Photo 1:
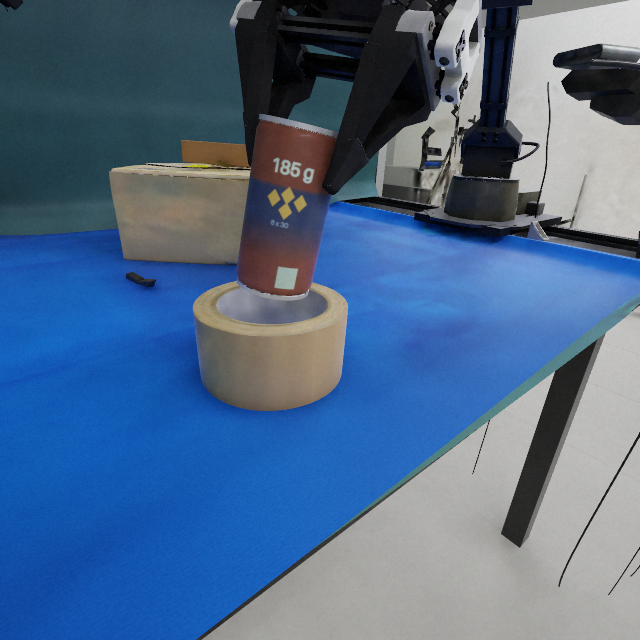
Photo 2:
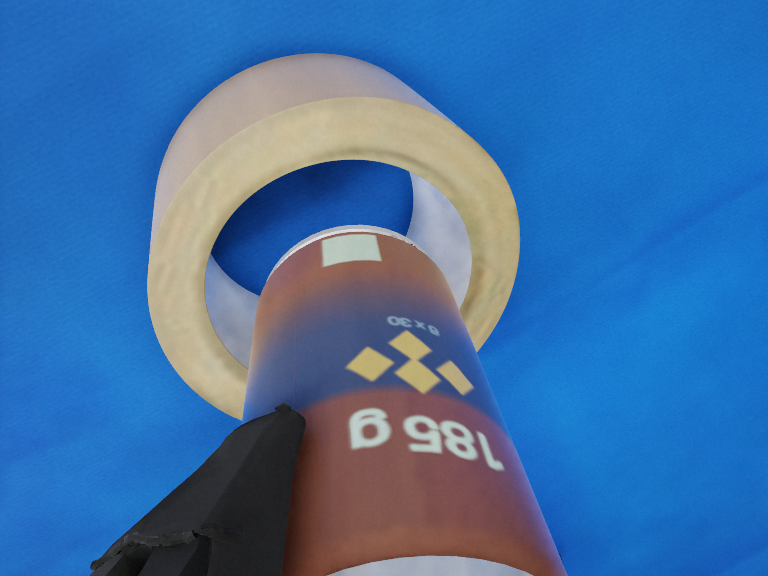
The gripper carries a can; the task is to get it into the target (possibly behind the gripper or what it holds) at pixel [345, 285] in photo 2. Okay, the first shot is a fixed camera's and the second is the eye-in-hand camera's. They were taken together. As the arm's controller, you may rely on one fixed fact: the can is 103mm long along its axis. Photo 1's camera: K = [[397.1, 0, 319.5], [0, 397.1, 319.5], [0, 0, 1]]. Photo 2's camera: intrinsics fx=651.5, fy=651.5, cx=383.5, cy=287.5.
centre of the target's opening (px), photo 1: [273, 302]
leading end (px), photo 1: [272, 285]
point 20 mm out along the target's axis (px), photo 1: [272, 275]
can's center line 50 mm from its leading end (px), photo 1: [286, 213]
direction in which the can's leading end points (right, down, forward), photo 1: [-0.22, 0.89, 0.39]
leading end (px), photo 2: [354, 310]
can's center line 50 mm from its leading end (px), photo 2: [371, 435]
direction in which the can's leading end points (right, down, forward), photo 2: [-0.11, -0.48, 0.87]
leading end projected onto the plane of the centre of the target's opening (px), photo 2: [345, 289]
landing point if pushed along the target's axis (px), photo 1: [273, 301]

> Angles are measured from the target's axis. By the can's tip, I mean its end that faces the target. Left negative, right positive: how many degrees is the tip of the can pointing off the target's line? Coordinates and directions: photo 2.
9°

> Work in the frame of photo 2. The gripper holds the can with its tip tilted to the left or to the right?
The tip is tilted to the right.

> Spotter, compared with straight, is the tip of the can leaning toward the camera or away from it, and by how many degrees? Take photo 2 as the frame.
Away from the camera, 5°

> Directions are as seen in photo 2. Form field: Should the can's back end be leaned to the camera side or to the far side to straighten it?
The back end should be leaned 5° to the far side.

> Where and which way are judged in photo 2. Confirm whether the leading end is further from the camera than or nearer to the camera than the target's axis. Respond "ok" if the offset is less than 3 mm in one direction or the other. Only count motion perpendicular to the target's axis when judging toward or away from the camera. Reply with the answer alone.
ok

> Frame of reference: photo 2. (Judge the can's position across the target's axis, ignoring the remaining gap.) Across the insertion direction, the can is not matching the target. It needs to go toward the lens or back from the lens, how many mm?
Toward the lens, 1.0 mm.

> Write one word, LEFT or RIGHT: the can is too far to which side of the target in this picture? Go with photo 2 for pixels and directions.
LEFT

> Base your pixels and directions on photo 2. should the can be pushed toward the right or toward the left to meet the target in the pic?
toward the right
